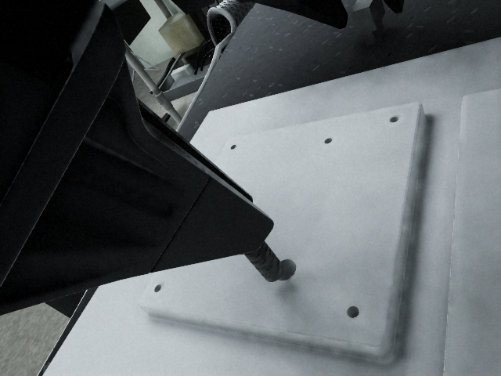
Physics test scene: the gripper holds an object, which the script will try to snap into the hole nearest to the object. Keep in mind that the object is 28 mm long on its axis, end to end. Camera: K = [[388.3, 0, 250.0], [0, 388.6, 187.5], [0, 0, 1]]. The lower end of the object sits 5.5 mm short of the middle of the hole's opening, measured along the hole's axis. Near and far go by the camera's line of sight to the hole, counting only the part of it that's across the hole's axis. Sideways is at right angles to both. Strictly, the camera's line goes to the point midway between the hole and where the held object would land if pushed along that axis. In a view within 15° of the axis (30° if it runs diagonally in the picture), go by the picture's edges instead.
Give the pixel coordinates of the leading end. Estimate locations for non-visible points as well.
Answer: (274, 272)

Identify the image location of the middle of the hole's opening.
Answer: (284, 269)

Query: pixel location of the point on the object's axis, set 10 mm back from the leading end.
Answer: (261, 256)

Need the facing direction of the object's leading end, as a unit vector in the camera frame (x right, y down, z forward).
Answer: [0.48, 0.66, 0.58]

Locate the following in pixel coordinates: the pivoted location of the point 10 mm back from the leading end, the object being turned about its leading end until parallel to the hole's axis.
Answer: (261, 256)

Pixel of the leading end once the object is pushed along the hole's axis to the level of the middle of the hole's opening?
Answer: (281, 280)

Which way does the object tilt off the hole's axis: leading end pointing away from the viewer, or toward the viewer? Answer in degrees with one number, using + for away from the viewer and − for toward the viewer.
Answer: 0.0

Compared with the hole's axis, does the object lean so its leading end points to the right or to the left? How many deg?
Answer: left, 0.8 deg

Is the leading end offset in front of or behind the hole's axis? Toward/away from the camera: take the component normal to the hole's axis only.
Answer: in front

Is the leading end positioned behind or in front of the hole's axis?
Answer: in front
